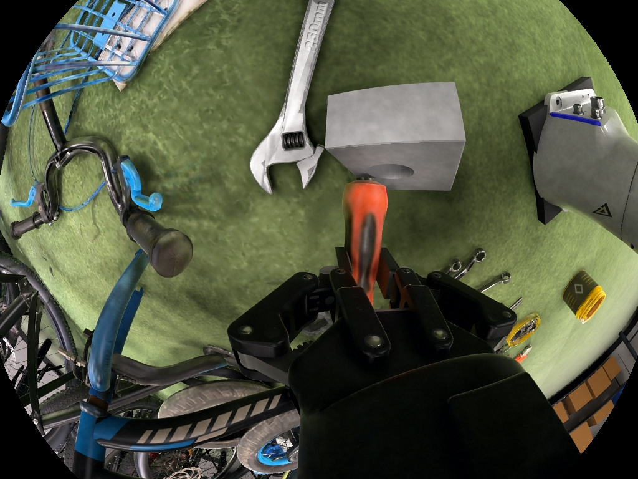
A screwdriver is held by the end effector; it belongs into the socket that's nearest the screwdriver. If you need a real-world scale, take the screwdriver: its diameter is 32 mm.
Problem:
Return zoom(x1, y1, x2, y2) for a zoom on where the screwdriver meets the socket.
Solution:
zoom(250, 120, 450, 320)
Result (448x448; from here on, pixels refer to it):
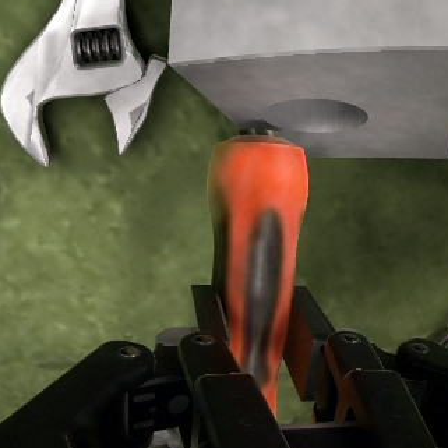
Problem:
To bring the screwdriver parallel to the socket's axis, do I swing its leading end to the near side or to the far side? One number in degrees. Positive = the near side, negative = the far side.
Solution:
-8.4
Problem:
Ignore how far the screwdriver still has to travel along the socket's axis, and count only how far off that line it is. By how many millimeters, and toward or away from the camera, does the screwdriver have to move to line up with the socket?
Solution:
3.6 mm toward the camera.
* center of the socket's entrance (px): (314, 117)
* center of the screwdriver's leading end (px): (259, 132)
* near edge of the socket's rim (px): (317, 98)
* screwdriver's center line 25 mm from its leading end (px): (256, 211)
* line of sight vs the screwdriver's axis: 82.0°
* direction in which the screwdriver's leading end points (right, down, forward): [0.03, -0.99, -0.13]
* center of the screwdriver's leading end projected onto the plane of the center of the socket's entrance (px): (259, 118)
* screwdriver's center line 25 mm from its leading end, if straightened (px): (256, 210)
